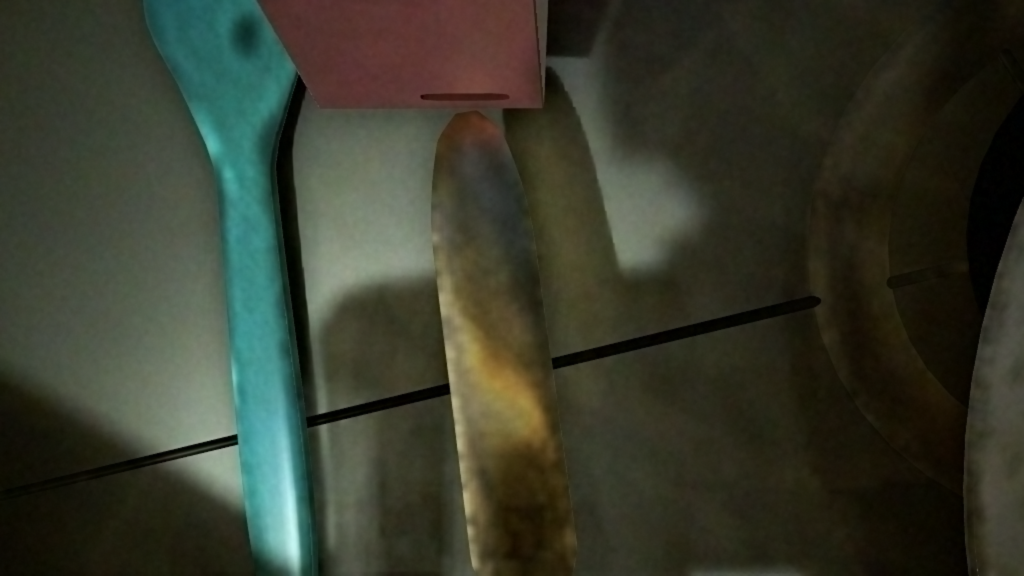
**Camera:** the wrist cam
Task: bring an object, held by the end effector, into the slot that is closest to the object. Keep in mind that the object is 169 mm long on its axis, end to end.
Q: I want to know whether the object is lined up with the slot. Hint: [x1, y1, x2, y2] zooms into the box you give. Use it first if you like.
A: [240, 0, 620, 380]
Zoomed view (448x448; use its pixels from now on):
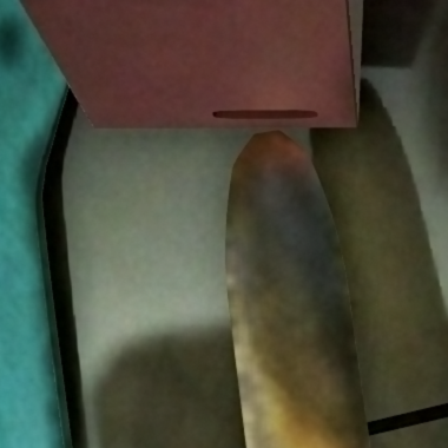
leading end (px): (267, 132)
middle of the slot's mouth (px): (265, 114)
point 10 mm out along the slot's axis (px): (260, 174)
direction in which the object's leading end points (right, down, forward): [-0.12, -0.99, 0.12]
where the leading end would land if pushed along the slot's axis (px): (267, 125)
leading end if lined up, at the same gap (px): (264, 120)
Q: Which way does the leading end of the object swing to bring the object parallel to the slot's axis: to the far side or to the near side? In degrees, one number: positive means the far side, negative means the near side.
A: 11
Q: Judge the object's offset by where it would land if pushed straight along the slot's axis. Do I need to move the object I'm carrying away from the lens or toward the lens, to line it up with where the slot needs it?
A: I need to move it toward the lens.
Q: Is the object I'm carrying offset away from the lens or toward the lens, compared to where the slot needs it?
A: It's offset away from the lens.
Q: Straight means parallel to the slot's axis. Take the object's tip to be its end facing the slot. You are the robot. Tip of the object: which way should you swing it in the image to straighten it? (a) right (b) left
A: a
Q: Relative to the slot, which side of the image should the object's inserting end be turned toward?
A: Right
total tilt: 15°
